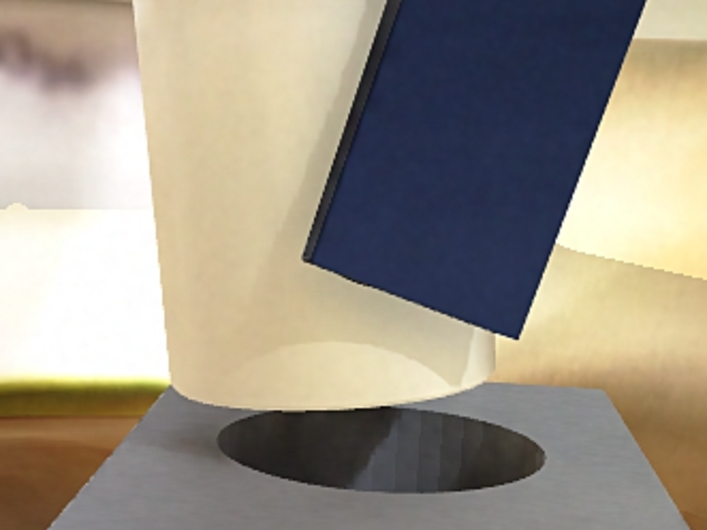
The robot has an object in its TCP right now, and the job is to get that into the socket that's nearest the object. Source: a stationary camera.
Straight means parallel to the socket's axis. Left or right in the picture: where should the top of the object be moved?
Right
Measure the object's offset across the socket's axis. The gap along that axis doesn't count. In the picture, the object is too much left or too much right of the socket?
Too much left
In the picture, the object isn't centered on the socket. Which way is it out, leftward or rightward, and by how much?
Leftward, 7 mm
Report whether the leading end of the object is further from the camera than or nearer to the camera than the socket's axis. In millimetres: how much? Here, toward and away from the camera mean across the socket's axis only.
2 mm further
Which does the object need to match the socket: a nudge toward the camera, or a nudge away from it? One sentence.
It needs a nudge toward the camera.
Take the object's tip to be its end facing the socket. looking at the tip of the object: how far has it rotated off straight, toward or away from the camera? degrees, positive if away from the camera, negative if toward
-2°
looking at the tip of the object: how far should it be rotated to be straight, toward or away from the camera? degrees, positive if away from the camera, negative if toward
+2°
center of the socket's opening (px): [383, 444]
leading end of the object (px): [335, 377]
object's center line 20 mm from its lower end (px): [326, 222]
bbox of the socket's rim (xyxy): [216, 405, 545, 493]
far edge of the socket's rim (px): [382, 406]
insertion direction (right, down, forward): [-0.08, 0.95, 0.30]
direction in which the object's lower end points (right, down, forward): [0.02, 0.96, 0.29]
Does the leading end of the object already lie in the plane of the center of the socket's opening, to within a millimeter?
no
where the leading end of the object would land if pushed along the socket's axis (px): [332, 438]
